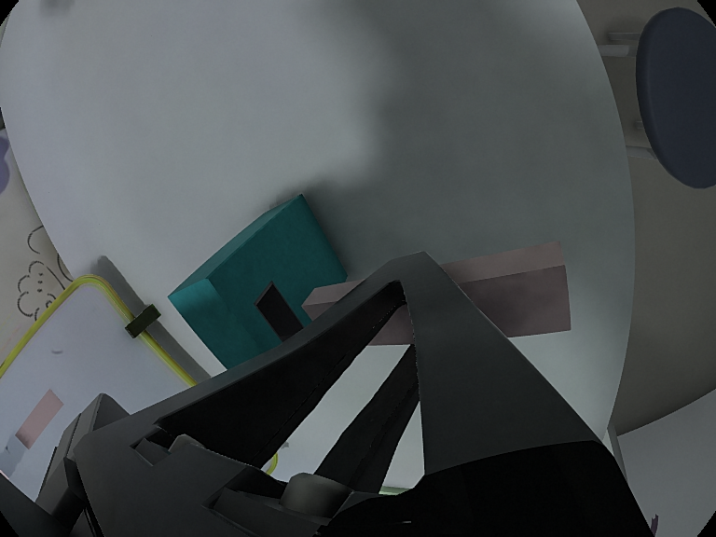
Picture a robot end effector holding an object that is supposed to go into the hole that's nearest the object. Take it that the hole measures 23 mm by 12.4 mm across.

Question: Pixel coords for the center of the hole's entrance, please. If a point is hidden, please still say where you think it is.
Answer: (283, 319)
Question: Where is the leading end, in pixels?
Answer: (323, 317)
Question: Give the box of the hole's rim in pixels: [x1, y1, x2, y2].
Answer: [256, 283, 306, 355]
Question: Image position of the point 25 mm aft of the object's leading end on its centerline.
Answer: (383, 312)
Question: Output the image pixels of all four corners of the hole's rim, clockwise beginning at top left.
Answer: (272, 283), (306, 331), (294, 355), (256, 305)
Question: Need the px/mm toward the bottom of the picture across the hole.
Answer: 2.9
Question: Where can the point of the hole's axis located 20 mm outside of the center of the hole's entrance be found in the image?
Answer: (330, 307)
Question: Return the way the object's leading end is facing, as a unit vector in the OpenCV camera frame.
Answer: [-0.78, 0.17, 0.61]
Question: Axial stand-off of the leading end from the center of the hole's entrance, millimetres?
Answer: 12.1 mm
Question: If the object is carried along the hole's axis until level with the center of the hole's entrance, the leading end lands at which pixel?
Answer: (296, 323)
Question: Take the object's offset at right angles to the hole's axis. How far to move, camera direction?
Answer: 7.0 mm toward the camera.
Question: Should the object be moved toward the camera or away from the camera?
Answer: toward the camera
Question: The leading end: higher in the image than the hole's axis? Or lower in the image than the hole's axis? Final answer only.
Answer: lower
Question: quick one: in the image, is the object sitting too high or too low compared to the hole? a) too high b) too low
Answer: b
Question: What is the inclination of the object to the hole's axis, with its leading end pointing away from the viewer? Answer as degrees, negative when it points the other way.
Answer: 12.9
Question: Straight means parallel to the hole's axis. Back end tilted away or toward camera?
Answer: toward
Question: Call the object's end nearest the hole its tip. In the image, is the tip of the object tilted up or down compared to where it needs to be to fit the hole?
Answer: up
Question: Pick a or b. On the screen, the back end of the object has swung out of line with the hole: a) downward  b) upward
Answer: a
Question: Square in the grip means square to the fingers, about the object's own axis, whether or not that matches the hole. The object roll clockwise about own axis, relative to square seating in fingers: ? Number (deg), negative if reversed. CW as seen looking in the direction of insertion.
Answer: -1.5
